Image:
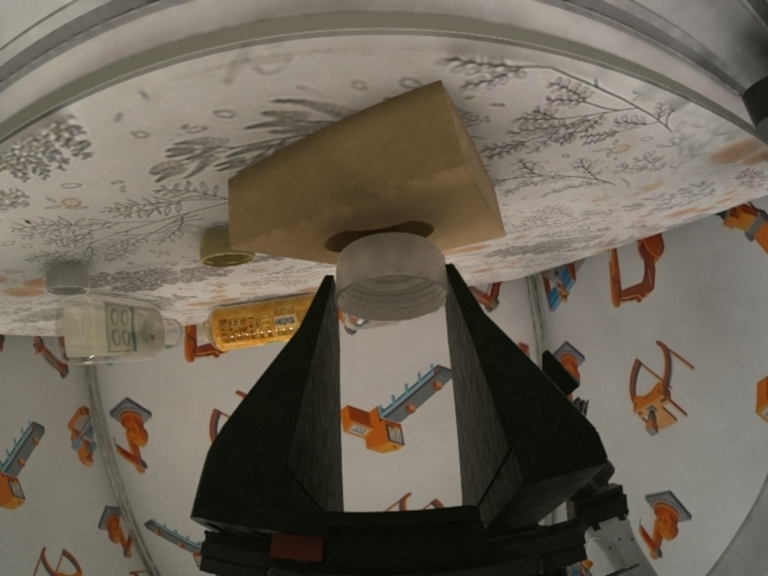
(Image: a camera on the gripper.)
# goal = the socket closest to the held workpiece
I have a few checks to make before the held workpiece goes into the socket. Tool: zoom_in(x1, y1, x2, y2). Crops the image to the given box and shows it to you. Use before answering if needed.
zoom_in(280, 150, 510, 380)
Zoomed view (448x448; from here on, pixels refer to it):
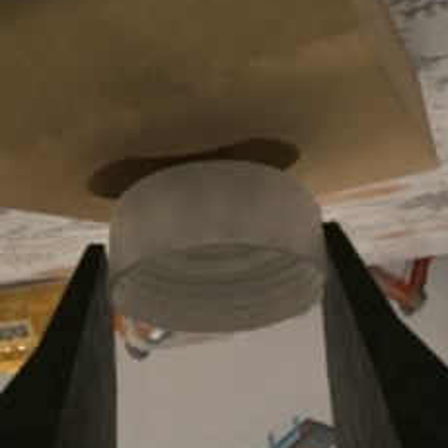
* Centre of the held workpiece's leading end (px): (215, 216)
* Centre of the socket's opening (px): (193, 173)
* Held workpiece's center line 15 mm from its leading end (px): (219, 289)
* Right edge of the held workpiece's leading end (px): (318, 209)
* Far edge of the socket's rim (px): (198, 195)
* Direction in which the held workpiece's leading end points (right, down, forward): [-0.04, -0.90, 0.43]
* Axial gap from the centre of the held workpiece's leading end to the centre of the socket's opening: 8.8 mm
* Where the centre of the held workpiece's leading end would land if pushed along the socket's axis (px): (208, 172)
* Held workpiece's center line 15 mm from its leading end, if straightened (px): (227, 294)

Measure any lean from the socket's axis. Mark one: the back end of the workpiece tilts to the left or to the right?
left

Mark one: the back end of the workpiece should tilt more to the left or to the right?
right

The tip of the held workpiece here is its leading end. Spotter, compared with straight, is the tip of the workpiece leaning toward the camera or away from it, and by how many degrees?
Away from the camera, 20°

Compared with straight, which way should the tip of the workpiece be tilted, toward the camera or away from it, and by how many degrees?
Toward the camera, 20°
